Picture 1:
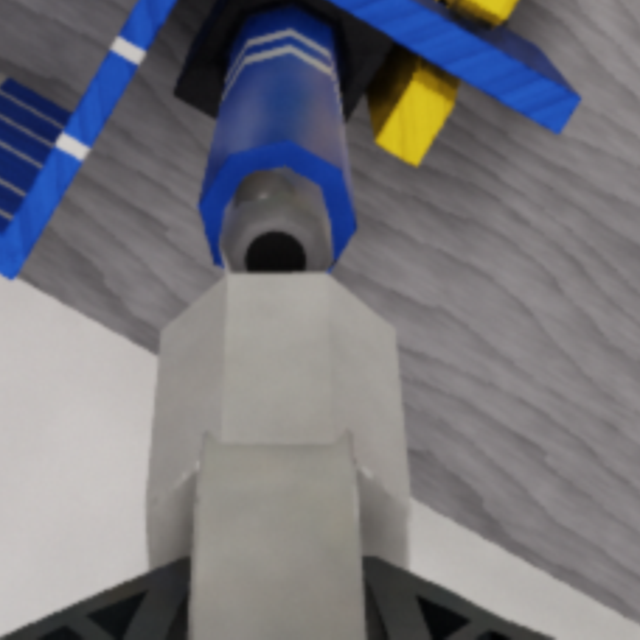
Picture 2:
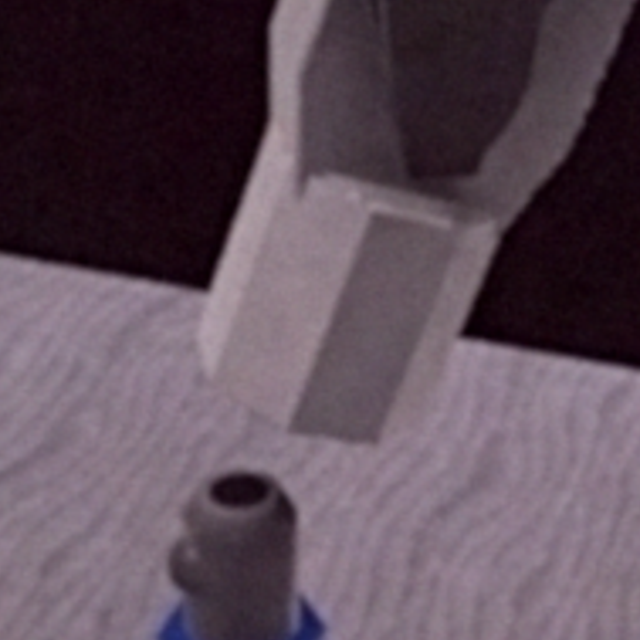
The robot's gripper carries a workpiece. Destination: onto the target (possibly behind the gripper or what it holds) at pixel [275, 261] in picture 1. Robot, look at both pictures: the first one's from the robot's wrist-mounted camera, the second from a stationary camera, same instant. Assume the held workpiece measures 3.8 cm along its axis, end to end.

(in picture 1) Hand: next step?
Swing the workpiece's back end 18.9° toward the viewer, pivoting on its leading end. Shift the workpiece 5.1 mm toward the viewer. Then slide it straight on.
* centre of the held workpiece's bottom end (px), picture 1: (278, 366)
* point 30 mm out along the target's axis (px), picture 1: (269, 399)
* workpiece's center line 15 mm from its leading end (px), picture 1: (278, 515)
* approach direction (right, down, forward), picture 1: [0.02, -0.11, 0.99]
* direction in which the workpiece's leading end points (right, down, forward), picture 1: [0.01, -0.43, 0.90]
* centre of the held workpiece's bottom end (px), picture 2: (308, 381)
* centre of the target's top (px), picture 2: (239, 490)
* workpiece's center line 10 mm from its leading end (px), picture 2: (354, 262)
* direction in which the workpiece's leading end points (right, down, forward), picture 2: [-0.38, 0.85, 0.37]
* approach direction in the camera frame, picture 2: [-0.08, 0.86, 0.51]
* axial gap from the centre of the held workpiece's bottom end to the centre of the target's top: 8.8 mm
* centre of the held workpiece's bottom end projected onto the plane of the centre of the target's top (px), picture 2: (307, 480)
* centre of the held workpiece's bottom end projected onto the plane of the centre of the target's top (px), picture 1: (279, 328)
